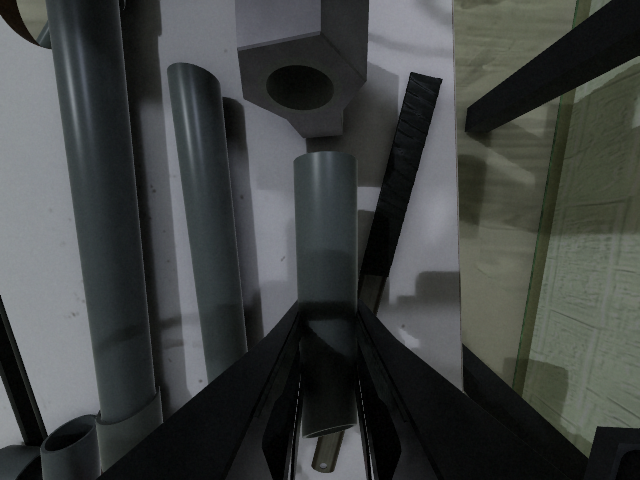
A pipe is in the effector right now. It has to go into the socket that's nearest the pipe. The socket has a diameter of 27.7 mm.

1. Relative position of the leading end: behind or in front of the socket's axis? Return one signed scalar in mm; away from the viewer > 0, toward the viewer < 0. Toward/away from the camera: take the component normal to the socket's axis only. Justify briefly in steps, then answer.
Leading end at (325, 162), socket at (300, 91)
Gap along the axis ≈ 29.1 mm
Pushed straight in, it lands at (325, 85)
Its miss has a component of 6.5 px toward the viewer
Scale that way ≈ 1.65 px/mm
Offset = 6.5 / 1.65 = 3.9 mm
=> -3.9
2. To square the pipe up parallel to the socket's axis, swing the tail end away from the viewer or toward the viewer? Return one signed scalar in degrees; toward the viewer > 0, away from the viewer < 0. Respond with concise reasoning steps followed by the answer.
Leading end at (325, 162)
50 mm back along its center line: (326, 279)
If it were straight, that would be at (324, 278)
The difference has a component of 1.0 px toward the viewer
At about 0.76 px/mm, that's 1.0 / 0.76 = 1.3 mm
Its tail end leans asin(1.3 / 50) = 1° that way, so its leading end points away from the viewer
=> -1
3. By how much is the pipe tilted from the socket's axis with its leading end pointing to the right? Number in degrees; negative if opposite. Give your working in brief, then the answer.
Leading end at (325, 162)
50 mm back along its center line: (326, 279)
If it were straight, that would be at (324, 278)
The difference has a component of 2.5 px to the right
At about 2.24 px/mm, that's 2.5 / 2.24 = 1.1 mm
Its tail end leans asin(1.1 / 50) = 1° that way, so its leading end points to the left
=> -1
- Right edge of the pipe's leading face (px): (356, 162)
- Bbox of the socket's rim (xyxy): [266, 65, 334, 110]
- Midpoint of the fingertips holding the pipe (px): (327, 309)
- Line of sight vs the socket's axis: 59 degrees
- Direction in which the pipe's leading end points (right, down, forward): [-0.02, -0.99, -0.10]
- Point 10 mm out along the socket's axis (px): (300, 117)
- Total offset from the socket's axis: 10.9 mm
